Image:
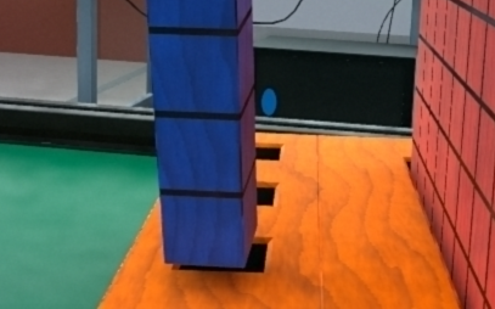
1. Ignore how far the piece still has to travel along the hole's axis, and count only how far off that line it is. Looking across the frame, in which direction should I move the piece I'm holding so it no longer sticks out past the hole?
To the right.

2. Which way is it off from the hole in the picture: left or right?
Left

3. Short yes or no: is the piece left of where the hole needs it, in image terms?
Yes

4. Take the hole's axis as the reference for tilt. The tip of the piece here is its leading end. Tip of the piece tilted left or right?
Right

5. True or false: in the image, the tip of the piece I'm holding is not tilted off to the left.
True

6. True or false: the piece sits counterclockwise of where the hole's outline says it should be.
False.

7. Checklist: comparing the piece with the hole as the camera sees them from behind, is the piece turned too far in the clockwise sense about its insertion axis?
Yes

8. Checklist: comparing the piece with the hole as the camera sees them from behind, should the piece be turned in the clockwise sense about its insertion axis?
No

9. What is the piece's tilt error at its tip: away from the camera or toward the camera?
The tip is off by 10° away from the camera.

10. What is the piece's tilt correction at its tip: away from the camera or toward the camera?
The tip needs 10° toward the camera.

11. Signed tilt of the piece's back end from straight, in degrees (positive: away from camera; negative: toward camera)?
-10°

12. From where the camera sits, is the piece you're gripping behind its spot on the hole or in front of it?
In front
